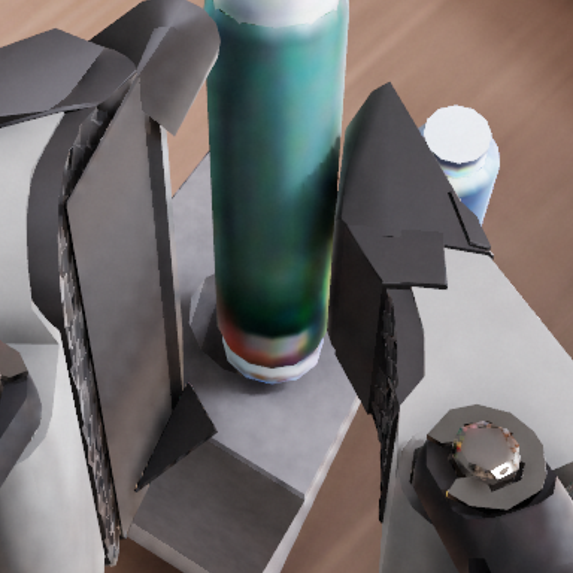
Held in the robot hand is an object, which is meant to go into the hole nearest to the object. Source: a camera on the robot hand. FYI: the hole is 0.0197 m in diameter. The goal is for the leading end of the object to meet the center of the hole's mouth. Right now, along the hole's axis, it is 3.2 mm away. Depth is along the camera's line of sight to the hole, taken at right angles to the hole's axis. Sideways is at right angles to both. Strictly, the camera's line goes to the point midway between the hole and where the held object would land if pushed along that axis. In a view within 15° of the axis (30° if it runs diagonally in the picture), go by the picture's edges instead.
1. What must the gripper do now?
Swing the object's back end 13° to the right, pivoting on its leading end. Shift the object 4 mm to the left and 4 mm away from the viewer. Then guide it straight in.
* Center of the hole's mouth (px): [254, 320]
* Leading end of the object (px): [272, 341]
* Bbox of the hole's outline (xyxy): [189, 265, 317, 379]
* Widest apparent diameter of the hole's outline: 133 px
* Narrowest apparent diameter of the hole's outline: 109 px
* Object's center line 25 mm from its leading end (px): [273, 222]
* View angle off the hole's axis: 34°
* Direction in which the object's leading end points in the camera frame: [0.04, 0.74, 0.67]
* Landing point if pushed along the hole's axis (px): [267, 352]
